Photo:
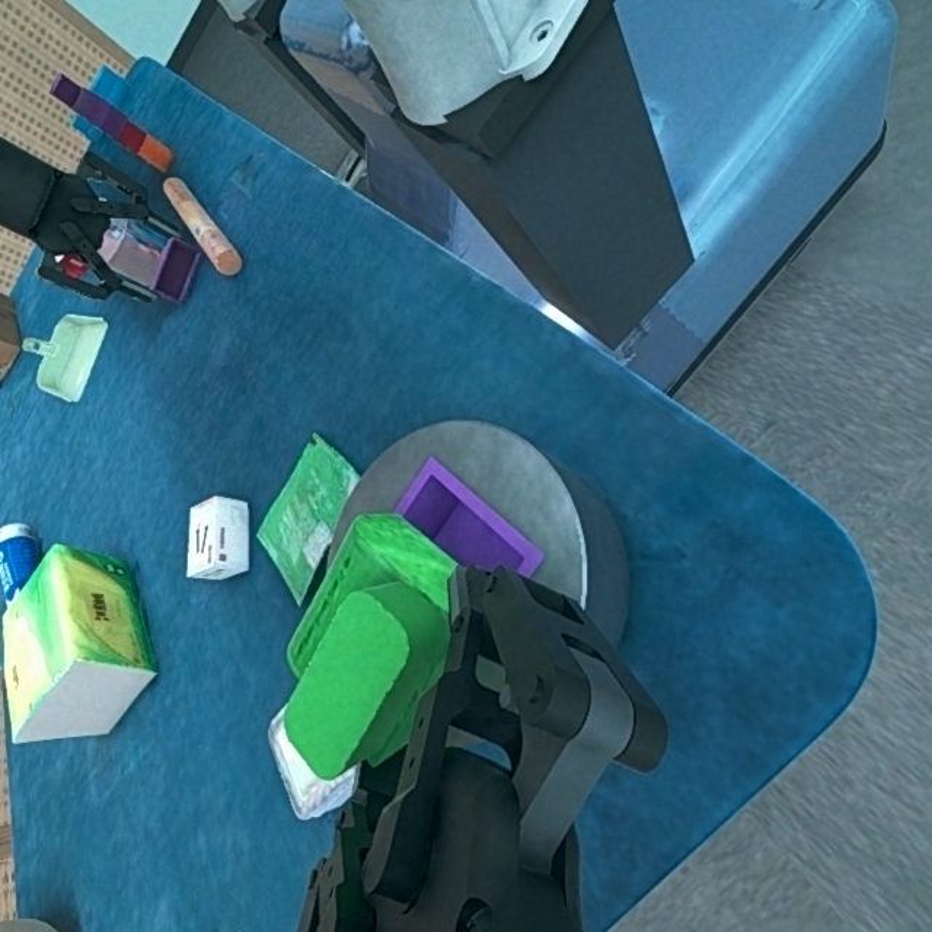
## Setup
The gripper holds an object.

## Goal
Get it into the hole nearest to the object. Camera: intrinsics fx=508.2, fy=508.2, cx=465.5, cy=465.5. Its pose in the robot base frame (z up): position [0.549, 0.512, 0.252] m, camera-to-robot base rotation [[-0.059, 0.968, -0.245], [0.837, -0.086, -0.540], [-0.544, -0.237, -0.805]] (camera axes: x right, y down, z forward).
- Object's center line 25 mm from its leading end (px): [376, 629]
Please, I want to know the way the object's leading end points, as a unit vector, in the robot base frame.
[-0.18, -0.07, -0.98]
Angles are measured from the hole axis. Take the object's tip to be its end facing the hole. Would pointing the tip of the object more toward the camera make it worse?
No
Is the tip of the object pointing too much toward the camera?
No
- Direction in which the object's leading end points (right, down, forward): [0.48, 0.06, 0.87]
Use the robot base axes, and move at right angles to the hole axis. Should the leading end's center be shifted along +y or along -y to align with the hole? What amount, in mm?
-y, 3.2 mm
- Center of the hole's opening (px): [434, 570]
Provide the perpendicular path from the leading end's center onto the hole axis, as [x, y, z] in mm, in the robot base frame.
[-20.5, -3.2, 0.0]
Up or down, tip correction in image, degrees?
Down 10°
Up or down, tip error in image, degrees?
Up 10°
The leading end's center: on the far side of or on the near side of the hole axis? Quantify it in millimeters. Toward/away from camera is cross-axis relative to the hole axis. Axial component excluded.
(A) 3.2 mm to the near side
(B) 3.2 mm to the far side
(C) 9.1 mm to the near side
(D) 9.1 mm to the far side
A
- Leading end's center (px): [413, 616]
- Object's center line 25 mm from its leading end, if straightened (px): [373, 616]
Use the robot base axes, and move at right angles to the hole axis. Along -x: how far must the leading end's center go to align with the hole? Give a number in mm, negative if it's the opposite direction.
20.5
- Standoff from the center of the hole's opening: 16.7 mm
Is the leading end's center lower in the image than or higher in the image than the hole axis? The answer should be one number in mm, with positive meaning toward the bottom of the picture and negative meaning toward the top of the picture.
20.5
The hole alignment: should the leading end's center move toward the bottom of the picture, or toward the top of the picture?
Up
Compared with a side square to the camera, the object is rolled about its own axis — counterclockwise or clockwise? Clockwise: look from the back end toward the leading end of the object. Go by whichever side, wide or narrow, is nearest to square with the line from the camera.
Counterclockwise
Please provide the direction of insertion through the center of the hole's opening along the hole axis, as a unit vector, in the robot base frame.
[0.00, 0.00, -1.00]
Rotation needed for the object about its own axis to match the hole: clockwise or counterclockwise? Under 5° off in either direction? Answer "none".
none
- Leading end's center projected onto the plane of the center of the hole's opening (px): [436, 616]
